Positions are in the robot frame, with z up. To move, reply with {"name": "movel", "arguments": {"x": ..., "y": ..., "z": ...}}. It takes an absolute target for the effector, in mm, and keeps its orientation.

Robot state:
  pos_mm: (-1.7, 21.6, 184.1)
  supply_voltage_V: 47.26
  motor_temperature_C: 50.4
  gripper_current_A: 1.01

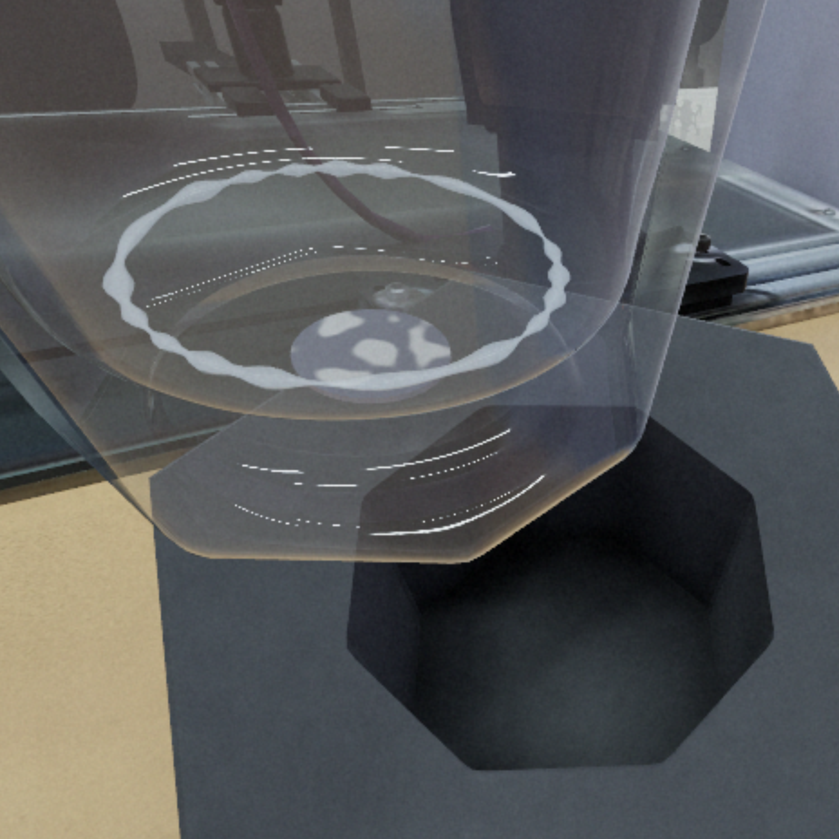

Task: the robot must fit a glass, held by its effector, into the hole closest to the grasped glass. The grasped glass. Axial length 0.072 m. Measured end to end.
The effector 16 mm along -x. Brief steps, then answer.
Now at (-1.7, 21.6, 184.1)
Move by (-16.0, 0.0, 0.0)
x: -1.7 - 16.0 = -17.7
y: 21.6 + 0.0 = 21.6
z: 184.1 + 0.0 = 184.1
Final answer: {"name": "movel", "arguments": {"x": -17.7, "y": 21.6, "z": 184.1}}
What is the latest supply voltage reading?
47.26 V
